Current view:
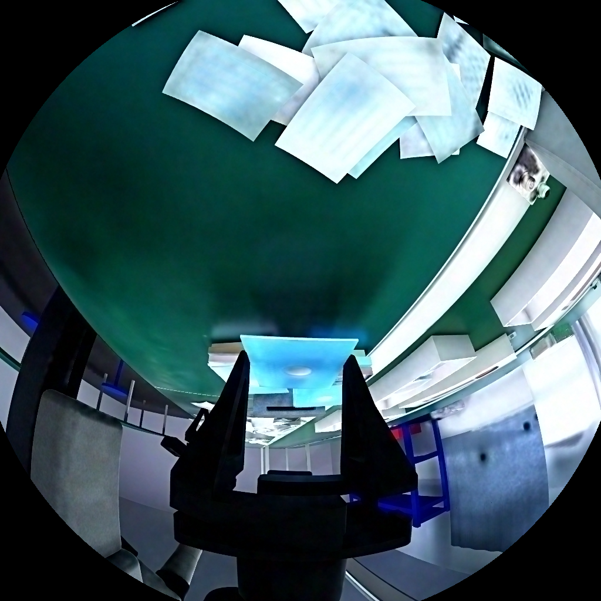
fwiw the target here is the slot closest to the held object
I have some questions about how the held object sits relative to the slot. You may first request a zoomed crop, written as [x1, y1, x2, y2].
[220, 320, 350, 450]
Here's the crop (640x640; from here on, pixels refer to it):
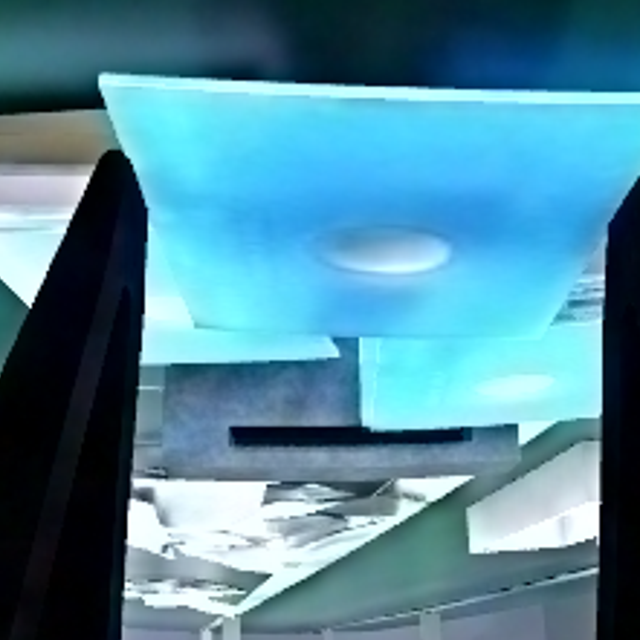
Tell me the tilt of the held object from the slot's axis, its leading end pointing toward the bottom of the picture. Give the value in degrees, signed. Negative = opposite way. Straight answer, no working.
-1.0
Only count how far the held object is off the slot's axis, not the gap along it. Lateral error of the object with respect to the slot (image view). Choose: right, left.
Left
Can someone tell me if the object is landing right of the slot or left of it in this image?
It's landing left of it.
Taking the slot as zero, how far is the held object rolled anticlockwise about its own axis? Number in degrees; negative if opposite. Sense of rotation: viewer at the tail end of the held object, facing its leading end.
-3.5
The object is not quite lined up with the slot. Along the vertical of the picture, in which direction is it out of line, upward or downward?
Downward
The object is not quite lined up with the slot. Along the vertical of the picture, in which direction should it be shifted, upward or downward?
Upward
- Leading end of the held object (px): [368, 334]
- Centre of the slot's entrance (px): [351, 435]
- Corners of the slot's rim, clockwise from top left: [228, 425], [471, 421], [473, 441], [228, 446]
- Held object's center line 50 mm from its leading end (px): [379, 227]
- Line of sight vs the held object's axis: 15.7°
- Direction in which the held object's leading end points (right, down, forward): [-0.05, 0.62, 0.79]
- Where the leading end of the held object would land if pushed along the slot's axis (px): [343, 446]
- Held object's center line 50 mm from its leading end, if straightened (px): [393, 221]
